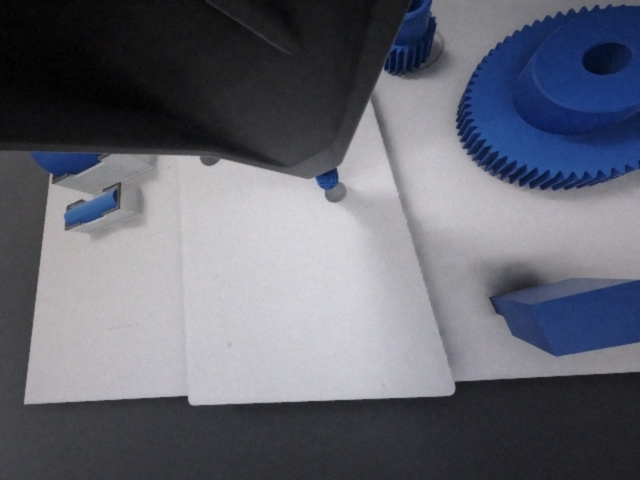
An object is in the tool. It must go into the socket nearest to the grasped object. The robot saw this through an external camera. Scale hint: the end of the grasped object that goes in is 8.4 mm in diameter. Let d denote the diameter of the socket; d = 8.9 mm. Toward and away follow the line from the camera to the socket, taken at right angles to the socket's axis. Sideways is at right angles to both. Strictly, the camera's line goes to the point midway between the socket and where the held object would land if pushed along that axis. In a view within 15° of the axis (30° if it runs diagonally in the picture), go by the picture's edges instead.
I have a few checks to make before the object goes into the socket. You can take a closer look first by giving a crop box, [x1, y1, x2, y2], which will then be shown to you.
[280, 130, 380, 230]
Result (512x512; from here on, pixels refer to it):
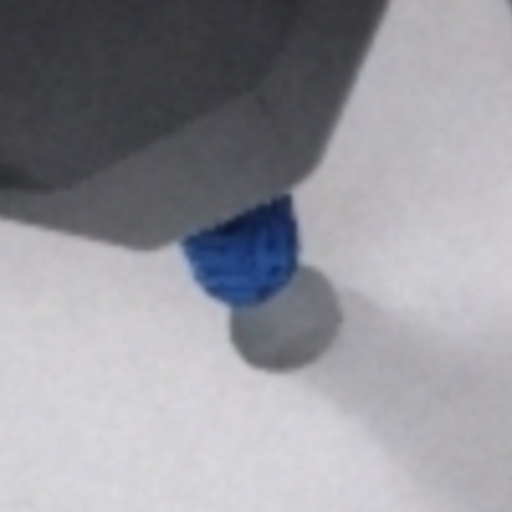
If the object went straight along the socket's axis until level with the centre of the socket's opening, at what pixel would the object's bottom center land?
[265, 288]
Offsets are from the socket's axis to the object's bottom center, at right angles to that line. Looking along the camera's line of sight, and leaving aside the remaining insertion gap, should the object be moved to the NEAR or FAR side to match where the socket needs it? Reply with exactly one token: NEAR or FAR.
NEAR
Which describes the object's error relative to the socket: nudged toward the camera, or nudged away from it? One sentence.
It's nudged away from the camera.
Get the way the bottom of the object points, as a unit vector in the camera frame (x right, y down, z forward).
[0.18, 0.16, 0.97]
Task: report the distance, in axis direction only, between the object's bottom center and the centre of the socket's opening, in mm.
6.1
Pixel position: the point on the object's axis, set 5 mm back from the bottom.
[235, 222]
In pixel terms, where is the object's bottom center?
[245, 254]
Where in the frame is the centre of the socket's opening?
[283, 316]
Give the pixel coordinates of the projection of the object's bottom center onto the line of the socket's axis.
[265, 285]
